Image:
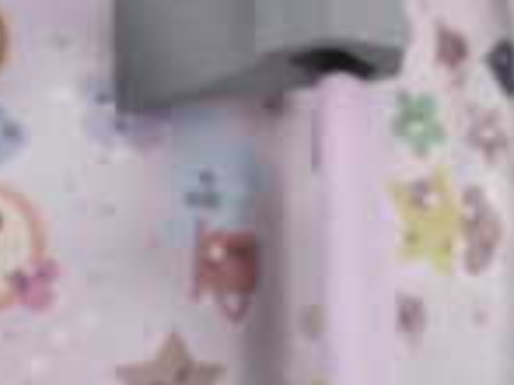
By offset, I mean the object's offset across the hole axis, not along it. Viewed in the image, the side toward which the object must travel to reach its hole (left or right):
Left
